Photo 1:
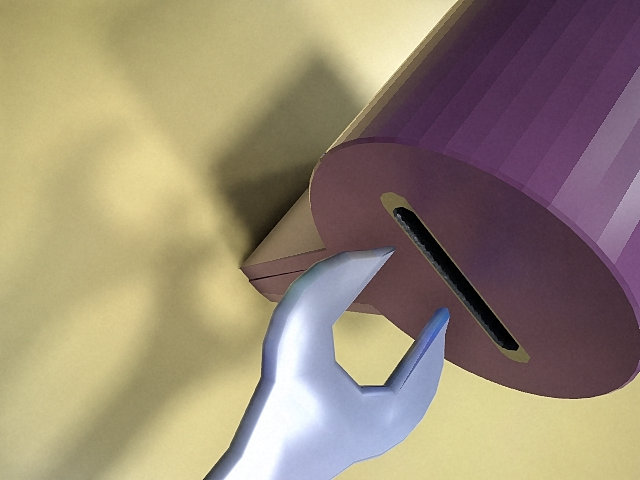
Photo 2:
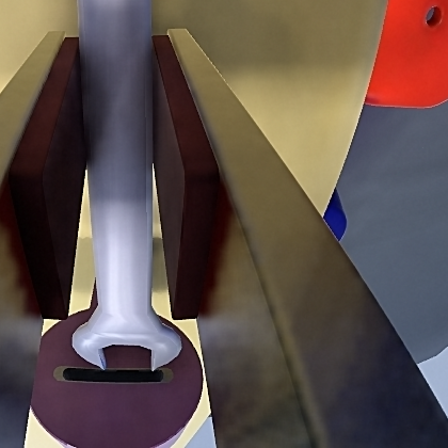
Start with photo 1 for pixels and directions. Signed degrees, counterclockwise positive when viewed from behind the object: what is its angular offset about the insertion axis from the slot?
-2.6

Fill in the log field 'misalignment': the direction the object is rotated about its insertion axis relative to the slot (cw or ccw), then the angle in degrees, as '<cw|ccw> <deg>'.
cw 2.6

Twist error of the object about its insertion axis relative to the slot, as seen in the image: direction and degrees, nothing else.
clockwise 2.6°

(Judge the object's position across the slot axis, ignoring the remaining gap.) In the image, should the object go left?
No

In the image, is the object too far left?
Yes

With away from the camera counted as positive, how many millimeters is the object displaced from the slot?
-0.9 mm

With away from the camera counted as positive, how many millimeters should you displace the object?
0.9 mm

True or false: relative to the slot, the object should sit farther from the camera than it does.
True

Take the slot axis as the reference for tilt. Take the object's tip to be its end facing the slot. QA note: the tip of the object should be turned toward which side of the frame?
Left

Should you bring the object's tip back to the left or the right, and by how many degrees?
The left, 3.4°

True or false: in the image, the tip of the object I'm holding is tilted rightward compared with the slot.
True

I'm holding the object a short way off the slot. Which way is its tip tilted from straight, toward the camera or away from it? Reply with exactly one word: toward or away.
toward

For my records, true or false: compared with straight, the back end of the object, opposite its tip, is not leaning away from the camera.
False

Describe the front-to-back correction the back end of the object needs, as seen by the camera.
Leaning toward the camera
